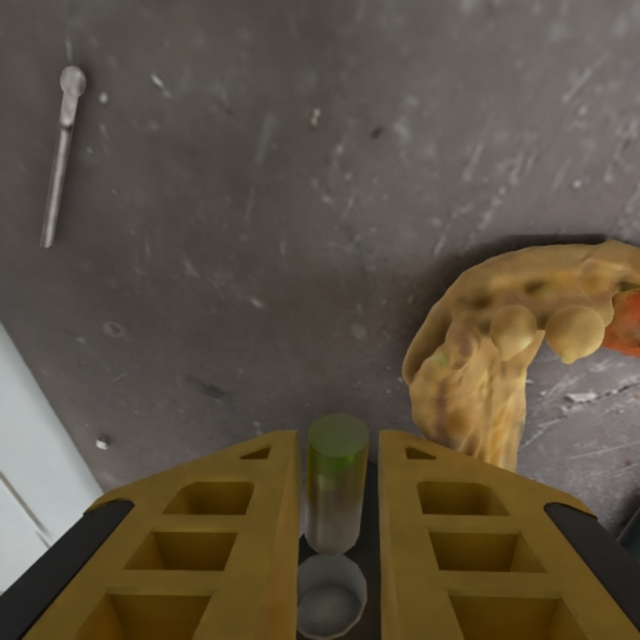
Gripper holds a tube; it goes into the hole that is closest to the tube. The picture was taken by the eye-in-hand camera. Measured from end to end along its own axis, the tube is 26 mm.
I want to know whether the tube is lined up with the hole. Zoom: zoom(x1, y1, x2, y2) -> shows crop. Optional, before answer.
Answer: zoom(190, 350, 480, 640)
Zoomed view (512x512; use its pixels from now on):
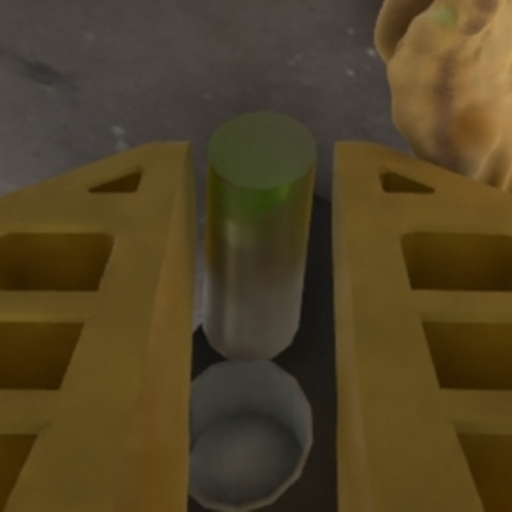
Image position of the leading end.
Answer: (250, 318)
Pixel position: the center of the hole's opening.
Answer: (239, 429)
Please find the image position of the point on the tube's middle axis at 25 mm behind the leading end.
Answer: (259, 159)
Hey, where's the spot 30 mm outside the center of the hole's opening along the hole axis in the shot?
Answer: (221, 281)
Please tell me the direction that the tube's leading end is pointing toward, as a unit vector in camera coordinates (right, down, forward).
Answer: [-0.03, 0.87, 0.49]
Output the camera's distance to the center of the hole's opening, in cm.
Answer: 11.8 cm
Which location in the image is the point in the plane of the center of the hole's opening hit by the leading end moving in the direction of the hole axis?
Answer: (255, 368)
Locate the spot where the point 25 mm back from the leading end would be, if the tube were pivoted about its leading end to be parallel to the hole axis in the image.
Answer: (237, 179)
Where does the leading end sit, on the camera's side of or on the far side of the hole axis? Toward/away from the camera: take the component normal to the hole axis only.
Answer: Far side
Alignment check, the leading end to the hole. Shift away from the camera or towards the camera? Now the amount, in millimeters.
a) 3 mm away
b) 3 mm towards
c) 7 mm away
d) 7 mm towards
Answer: d
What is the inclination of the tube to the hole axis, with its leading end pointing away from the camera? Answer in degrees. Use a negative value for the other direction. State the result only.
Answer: -6
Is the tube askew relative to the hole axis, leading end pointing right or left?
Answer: Left
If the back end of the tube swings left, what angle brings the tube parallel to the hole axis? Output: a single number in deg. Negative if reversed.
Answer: 6
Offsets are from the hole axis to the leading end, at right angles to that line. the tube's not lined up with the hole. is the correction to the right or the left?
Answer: to the left
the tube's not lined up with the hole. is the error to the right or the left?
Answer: to the right
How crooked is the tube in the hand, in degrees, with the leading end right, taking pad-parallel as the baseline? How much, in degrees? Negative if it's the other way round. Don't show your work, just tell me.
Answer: -3
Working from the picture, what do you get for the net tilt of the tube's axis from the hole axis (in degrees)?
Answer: 8 degrees
